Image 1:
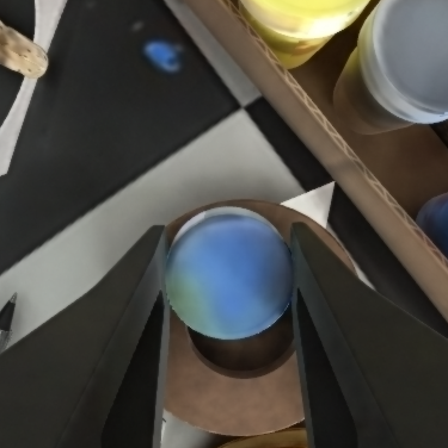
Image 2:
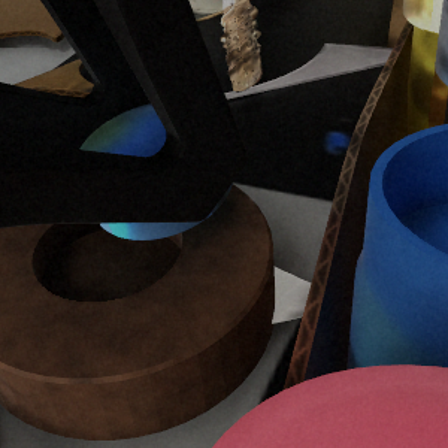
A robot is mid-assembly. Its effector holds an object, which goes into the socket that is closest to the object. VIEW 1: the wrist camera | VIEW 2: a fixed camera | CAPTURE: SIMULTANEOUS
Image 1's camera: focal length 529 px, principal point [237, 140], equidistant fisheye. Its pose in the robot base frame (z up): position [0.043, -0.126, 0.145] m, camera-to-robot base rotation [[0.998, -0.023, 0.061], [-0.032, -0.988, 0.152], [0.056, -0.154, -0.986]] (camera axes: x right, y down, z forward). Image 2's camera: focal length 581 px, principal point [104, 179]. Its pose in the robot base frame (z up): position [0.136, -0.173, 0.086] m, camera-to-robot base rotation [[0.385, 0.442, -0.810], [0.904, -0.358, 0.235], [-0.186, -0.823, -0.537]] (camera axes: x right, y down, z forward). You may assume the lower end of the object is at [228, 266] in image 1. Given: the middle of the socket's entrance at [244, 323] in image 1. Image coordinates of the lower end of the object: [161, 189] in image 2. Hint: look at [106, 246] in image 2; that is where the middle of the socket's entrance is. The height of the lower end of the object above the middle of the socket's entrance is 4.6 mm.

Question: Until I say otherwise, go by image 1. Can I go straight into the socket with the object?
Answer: No. Tilt the object's back end 9 deg up in the image, pivoting on its leading end. Move the object 4.3 mm right and 14.7 mm down in the image. Then push it straight in.
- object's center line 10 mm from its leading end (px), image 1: [229, 277]
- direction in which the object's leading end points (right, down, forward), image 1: [-0.05, -0.01, 1.00]
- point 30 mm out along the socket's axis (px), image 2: [72, 107]
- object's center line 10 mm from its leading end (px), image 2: [147, 150]
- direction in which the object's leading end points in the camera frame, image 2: [0.34, 0.76, 0.56]
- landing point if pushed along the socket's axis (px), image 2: [164, 208]
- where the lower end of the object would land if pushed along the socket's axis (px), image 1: [227, 264]
